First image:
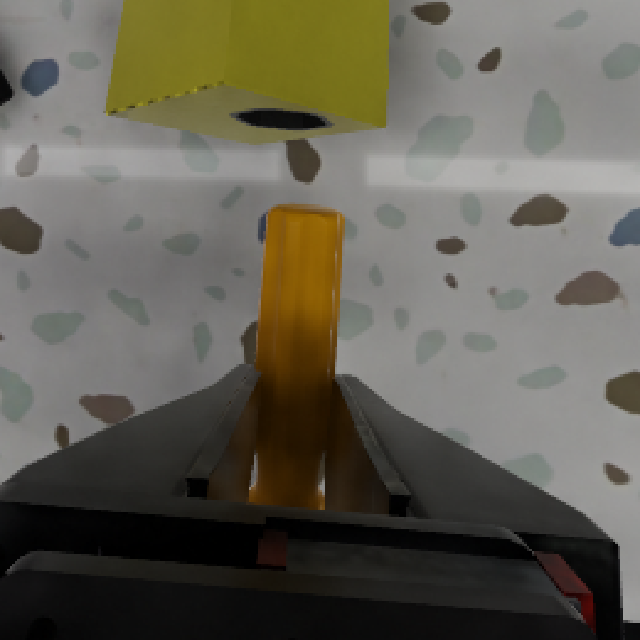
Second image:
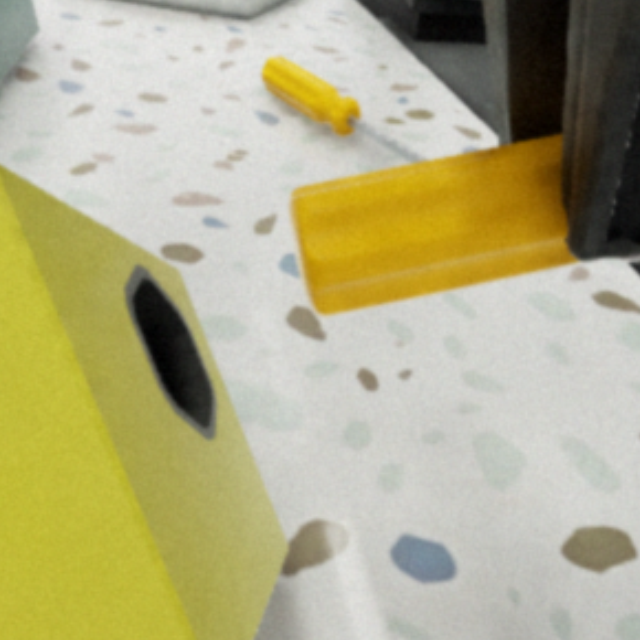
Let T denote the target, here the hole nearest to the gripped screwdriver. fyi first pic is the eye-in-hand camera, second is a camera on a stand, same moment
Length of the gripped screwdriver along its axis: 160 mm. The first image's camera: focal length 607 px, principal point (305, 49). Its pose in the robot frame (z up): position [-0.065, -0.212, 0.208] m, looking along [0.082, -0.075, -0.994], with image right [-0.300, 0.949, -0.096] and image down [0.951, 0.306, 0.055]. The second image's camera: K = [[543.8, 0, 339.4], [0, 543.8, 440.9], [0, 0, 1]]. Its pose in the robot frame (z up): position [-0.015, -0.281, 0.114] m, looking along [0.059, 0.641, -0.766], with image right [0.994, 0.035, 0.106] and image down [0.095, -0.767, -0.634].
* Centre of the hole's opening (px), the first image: (282, 120)
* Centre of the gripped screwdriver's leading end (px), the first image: (306, 206)
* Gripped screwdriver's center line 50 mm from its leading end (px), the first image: (289, 439)
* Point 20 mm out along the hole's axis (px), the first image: (275, 203)
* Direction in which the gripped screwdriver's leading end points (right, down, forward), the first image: [0.07, -0.99, 0.14]
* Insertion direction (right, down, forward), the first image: [0.06, -0.95, 0.32]
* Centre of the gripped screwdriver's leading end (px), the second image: (297, 256)
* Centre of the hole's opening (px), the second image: (177, 354)
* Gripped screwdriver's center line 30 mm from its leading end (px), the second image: (500, 215)
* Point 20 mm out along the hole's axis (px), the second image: (311, 302)
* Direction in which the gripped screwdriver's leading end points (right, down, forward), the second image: [-0.97, 0.22, -0.06]
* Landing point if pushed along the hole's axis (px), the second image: (166, 309)
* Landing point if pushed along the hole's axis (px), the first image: (312, 119)
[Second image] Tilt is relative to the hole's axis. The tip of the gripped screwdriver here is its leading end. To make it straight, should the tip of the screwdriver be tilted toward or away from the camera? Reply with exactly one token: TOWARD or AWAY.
AWAY
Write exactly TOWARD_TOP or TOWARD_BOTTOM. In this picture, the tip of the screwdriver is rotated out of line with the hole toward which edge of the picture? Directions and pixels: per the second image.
TOWARD_TOP
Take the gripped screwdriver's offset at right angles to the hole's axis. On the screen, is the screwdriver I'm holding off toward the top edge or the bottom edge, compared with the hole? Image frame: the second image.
top
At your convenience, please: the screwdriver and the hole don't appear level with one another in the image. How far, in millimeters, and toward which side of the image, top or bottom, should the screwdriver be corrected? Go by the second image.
Toward the bottom, 6.3 mm
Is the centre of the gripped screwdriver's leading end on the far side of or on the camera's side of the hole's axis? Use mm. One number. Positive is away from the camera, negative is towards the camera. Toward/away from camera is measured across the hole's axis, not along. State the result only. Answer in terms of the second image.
+4.8
